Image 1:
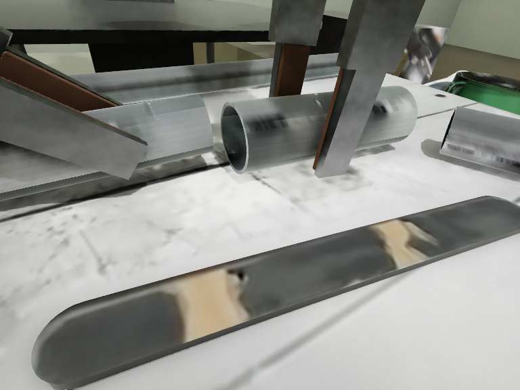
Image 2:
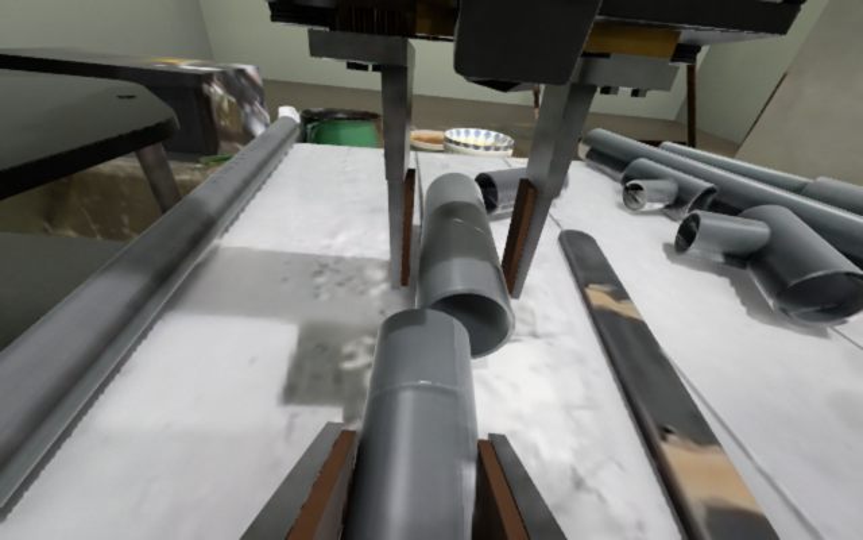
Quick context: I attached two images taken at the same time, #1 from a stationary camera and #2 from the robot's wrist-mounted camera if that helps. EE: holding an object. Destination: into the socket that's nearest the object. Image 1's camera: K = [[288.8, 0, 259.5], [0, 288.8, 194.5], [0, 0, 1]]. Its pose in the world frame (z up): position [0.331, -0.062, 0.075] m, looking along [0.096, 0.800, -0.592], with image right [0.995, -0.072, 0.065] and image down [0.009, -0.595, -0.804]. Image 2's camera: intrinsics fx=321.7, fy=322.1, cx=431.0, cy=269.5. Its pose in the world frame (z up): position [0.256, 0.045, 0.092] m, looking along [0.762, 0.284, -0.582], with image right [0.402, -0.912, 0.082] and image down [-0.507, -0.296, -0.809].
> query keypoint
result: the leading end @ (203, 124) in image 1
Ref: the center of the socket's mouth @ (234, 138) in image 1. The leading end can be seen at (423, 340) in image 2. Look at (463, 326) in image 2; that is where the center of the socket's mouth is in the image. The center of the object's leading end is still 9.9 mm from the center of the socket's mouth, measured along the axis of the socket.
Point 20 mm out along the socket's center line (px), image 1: (191, 146)
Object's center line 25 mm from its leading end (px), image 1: (148, 134)
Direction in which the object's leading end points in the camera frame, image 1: [0.90, -0.27, 0.35]
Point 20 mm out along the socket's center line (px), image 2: (468, 380)
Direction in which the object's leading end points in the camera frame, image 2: [0.04, -0.64, 0.77]
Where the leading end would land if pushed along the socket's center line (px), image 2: (424, 316)
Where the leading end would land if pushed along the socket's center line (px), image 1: (223, 121)
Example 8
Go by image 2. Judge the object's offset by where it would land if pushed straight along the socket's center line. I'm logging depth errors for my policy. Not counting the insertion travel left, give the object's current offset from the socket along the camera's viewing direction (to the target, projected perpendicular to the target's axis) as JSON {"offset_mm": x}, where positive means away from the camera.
{"offset_mm": -4.9}
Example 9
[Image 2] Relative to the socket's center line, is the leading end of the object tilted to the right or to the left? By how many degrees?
1° right
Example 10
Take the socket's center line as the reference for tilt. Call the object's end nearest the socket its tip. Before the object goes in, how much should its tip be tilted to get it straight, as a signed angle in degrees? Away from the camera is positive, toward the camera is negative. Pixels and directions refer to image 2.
+3°
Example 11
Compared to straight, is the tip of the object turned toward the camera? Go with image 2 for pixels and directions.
Yes
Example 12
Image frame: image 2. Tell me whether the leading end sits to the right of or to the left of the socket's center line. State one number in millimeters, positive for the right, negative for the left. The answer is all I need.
-12.6
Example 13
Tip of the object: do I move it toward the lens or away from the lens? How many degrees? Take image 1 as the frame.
Away from the lens, 2°
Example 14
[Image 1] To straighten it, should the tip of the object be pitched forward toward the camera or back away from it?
The tip should be pitched back away from the camera.
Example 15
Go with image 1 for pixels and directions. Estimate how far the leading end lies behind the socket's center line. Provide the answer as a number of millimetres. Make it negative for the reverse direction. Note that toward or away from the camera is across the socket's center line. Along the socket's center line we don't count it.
10.3
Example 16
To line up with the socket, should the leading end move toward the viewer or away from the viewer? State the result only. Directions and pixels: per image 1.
Toward
